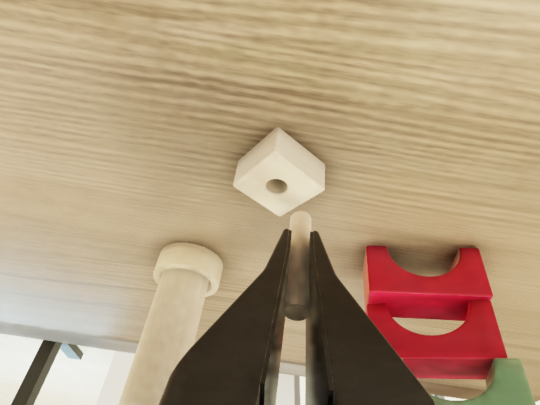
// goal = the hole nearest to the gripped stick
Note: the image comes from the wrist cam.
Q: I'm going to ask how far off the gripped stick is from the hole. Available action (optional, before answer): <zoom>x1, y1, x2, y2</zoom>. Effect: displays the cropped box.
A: <zoom>200, 140, 370, 310</zoom>
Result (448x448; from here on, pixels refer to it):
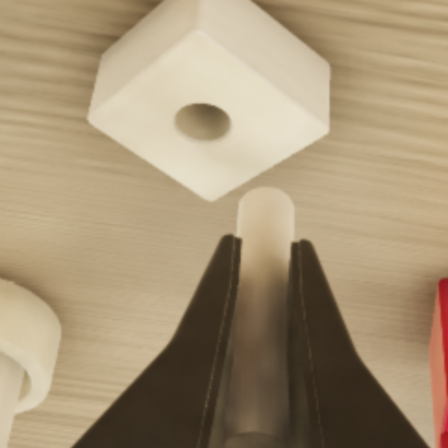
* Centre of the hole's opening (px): (202, 125)
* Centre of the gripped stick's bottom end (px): (266, 207)
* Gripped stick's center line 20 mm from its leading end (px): (262, 293)
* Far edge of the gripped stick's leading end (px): (263, 227)
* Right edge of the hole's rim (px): (231, 128)
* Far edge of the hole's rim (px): (201, 145)
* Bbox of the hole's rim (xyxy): [173, 105, 230, 145]
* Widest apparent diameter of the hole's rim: 57 px
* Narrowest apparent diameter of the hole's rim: 39 px
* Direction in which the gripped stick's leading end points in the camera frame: [0.09, -0.61, 0.79]
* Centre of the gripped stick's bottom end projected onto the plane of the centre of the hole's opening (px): (269, 161)
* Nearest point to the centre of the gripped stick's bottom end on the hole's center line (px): (196, 171)
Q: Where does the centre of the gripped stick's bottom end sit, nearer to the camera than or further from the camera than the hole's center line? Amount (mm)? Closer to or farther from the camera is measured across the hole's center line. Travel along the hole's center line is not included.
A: 7 mm further
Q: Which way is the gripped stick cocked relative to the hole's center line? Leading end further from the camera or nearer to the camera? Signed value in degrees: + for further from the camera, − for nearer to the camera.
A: 11
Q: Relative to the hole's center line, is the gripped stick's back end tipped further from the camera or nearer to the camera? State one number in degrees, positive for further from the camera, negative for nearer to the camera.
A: -11
